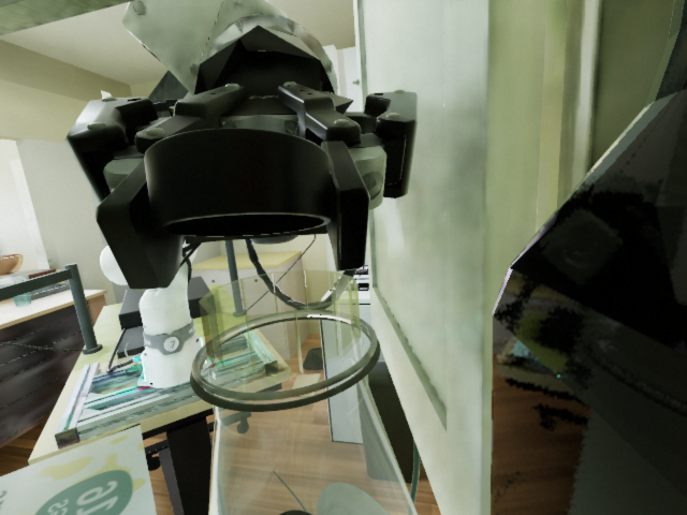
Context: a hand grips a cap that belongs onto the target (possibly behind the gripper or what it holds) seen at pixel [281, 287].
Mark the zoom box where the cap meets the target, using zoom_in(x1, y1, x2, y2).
zoom_in(80, 50, 460, 430)
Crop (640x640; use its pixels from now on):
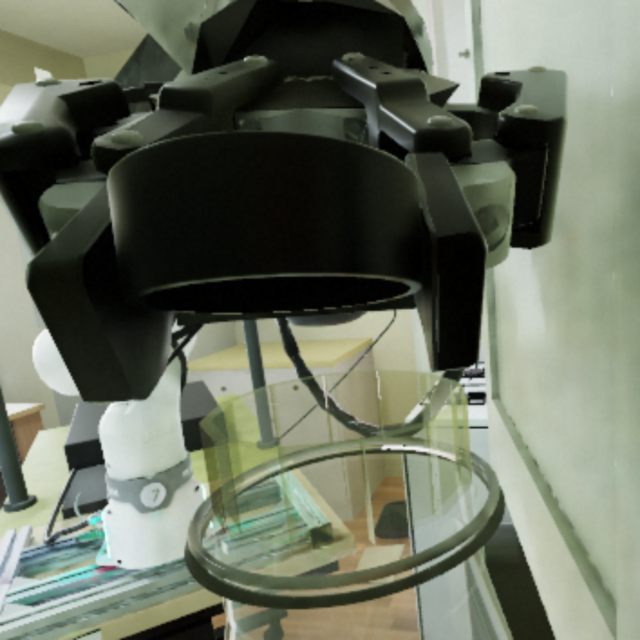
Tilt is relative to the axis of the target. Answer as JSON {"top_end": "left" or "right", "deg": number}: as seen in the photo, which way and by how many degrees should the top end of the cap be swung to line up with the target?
{"top_end": "left", "deg": 3.5}
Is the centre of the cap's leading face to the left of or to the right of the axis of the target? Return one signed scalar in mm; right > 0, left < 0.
-5.3
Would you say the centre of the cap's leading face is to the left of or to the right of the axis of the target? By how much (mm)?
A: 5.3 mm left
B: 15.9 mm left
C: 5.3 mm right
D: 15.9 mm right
A
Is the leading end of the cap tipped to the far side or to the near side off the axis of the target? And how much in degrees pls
11.7° to the near side
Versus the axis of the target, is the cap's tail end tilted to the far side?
yes
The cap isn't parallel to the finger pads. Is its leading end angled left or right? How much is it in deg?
0.8° left
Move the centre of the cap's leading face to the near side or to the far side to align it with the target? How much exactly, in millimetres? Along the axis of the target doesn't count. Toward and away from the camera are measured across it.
8.4 mm to the near side
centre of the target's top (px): [338, 399]
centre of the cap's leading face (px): [284, 299]
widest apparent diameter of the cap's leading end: 301 px
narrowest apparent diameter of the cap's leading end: 35 px
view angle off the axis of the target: 74.4°
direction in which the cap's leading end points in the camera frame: [0.07, 1.00, -0.01]
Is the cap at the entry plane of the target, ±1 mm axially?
no
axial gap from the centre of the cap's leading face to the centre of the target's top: 12.8 mm
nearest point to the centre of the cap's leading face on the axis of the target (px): [326, 301]
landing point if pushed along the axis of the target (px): [296, 389]
